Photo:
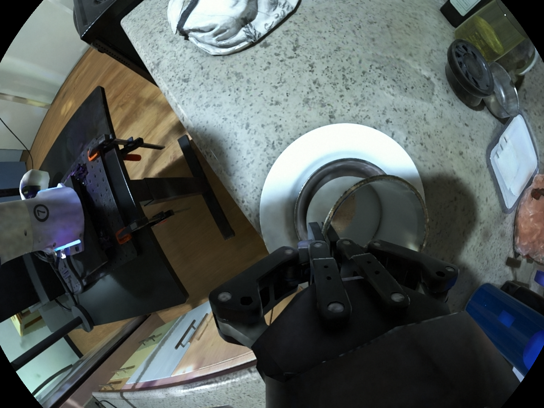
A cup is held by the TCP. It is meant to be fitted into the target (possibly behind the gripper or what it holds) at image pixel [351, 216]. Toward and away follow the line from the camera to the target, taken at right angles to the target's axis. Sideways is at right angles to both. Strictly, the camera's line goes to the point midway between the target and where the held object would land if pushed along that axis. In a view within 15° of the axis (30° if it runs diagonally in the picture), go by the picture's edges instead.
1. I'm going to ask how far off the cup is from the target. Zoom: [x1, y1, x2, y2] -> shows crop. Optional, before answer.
[220, 110, 460, 350]
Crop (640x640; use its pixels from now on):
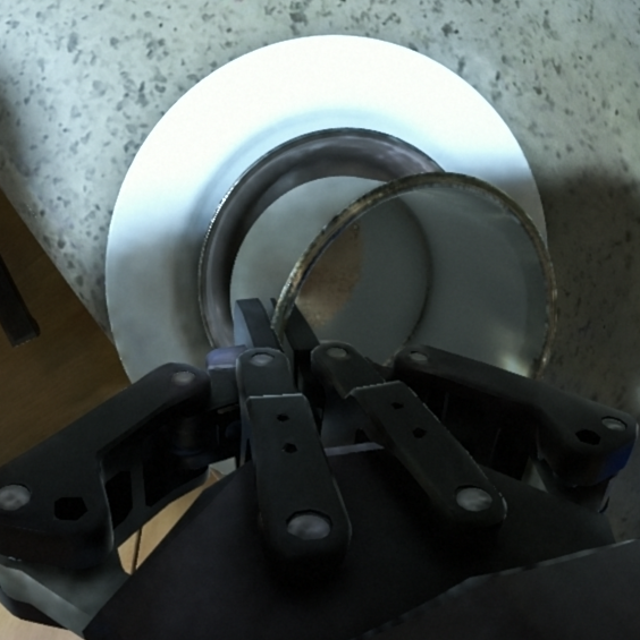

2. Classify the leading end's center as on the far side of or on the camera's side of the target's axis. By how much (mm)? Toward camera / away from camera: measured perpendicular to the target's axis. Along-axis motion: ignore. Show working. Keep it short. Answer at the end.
Leading end at [337, 287], target at [350, 282]
Gap along the axis ≈ 9.6 mm
Pushed straight in, it lands at [331, 283]
Its miss has a component of 15.6 px towards the camera
Scale that way ≈ 2.17 px/mm
Offset = 15.6 / 2.17 = 7.2 mm
Final answer: camera's side, 7.2 mm

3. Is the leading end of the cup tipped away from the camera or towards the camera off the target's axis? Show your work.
Leading end at [337, 287]
50 mm back along its center line: [389, 321]
If it were straight, that would be at [374, 313]
The difference has a component of 17.2 px away from the camera
At about 2.7 px/mm, that's 17.2 / 2.7 = 6.4 mm
Its tail end leans asin(6.4 / 50) = 7° that way, so its leading end points towards the camera
Final answer: towards

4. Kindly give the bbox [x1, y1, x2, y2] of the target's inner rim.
[203, 133, 478, 420]

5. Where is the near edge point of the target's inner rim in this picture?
[225, 204]

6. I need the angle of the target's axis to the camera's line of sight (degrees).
19 degrees

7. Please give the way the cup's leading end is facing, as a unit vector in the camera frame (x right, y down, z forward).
[-0.03, -0.16, 0.99]
